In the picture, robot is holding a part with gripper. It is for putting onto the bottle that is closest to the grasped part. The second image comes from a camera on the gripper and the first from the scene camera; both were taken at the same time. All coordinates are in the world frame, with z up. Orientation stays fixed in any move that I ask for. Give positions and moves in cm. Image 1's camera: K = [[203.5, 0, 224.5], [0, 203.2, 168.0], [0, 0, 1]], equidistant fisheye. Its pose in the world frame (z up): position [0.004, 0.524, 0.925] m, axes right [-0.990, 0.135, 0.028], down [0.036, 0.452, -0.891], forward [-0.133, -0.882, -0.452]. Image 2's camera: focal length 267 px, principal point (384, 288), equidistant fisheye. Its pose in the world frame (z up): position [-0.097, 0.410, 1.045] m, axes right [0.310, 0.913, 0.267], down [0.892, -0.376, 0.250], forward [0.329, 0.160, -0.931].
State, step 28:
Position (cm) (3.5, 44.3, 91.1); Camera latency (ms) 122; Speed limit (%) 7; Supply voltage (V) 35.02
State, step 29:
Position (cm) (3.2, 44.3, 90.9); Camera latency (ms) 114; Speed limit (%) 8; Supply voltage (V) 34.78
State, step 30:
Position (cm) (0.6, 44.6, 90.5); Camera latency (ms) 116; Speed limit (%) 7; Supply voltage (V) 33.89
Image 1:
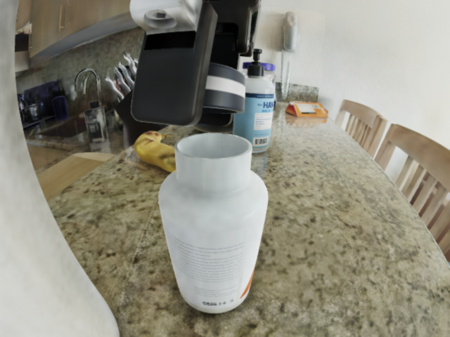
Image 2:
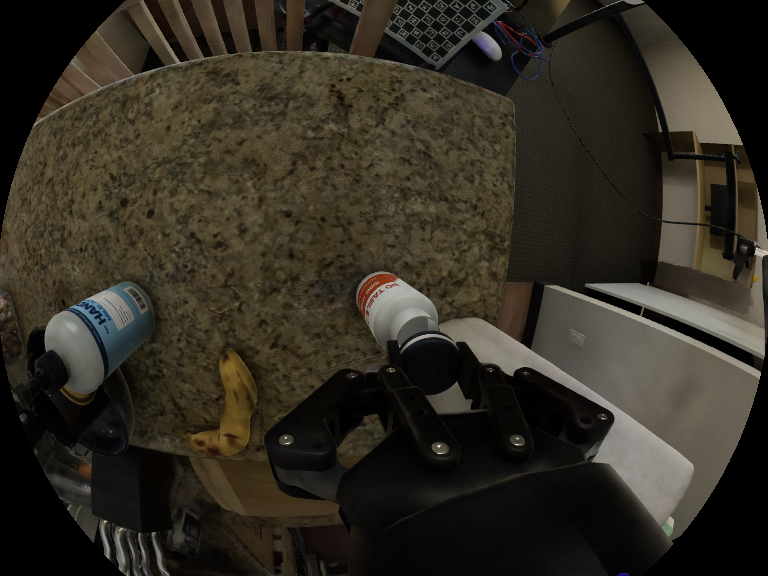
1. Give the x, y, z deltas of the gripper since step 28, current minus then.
(-2.9, 0.3, -0.6)

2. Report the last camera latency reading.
116 ms
